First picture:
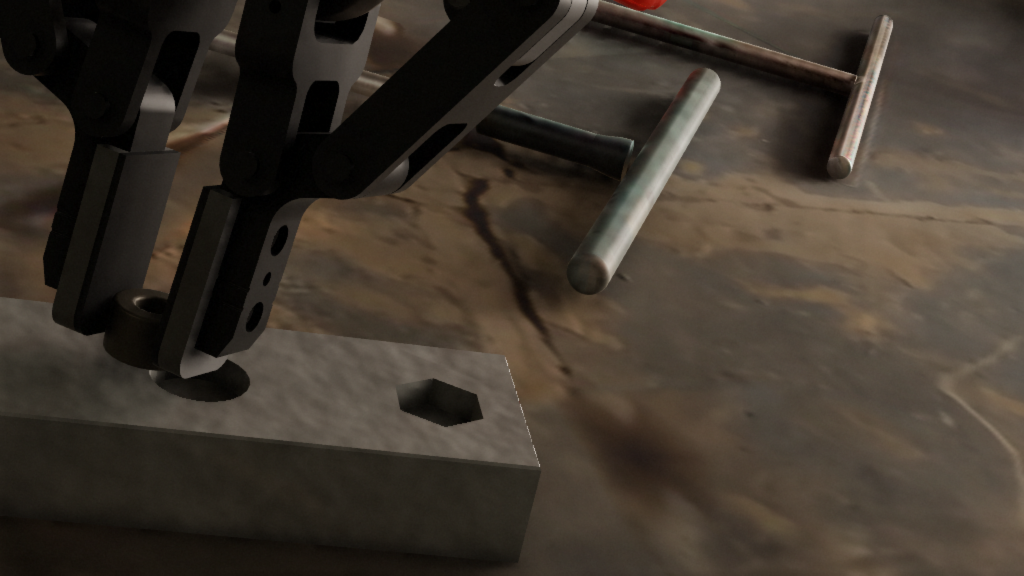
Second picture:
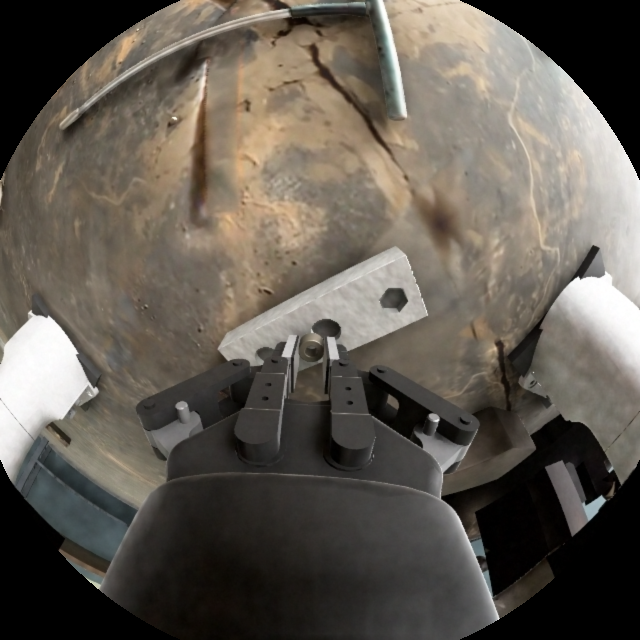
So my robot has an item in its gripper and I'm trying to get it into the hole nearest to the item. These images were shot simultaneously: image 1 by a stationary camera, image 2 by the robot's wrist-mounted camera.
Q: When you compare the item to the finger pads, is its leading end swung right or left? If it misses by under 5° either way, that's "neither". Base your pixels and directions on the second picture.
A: neither
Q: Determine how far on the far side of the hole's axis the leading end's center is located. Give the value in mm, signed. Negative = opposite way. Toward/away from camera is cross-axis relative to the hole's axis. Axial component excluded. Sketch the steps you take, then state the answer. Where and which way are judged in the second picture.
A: The second picture: leading end at (311, 343), hole at (326, 331)
The first picture: leading end at (144, 353), hole at (199, 375)
Let g be the gap along the axis, d the offset away from the second picture's camera, and s the offset to the right in the second picture
s ≈ -9.4 mm
In the second picture it looks 8.0 mm out along the axis: 0.55 g + 0.83 d + 0.04 s = 8.0
In the first picture it looks 2.8 mm out along the axis: 0.88 g - 0.43 d - 0.21 s = 2.8
Solving: g = 4.4 mm, d = 7.2 mm
=> 7.2
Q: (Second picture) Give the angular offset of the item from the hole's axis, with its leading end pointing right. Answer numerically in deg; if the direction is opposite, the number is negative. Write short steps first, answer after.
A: Leading end at (311, 343)
10 mm back along its center line: (311, 351)
If it were straight, that would be at (310, 352)
The difference has a component of 0.3 px right
At about 1.55 px/mm, that's 0.3 / 1.55 = 0.2 mm
Its back end leans asin(0.2 / 10) = 1° that way, so its leading end points left
=> -1
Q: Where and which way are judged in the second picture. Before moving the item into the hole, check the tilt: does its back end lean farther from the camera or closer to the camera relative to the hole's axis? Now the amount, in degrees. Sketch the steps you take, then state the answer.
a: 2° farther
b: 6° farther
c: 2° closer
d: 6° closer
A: Leading end at (311, 343)
10 mm back along its center line: (311, 351)
If it were straight, that would be at (310, 352)
The difference has a component of 1.3 px closer to the camera
At about 1.21 px/mm, that's 1.3 / 1.21 = 1.1 mm
Its back end leans asin(1.1 / 10) = 6° that way, so its leading end points farther from the camera
=> d
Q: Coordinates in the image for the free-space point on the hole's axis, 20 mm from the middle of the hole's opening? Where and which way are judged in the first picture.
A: (214, 288)
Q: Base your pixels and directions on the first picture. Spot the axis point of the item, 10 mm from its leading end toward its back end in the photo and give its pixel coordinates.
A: (154, 307)
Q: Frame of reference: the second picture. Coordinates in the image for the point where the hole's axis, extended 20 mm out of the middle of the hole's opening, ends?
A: (326, 349)
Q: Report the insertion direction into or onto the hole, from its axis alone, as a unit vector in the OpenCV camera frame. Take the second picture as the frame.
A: [0.02, -0.51, 0.86]
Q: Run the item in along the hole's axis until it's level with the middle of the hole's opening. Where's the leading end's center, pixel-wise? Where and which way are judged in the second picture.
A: (312, 339)
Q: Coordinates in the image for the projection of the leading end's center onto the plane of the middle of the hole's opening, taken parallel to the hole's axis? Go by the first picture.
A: (141, 372)
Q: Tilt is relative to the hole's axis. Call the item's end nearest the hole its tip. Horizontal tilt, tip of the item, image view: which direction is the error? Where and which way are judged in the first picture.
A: Left
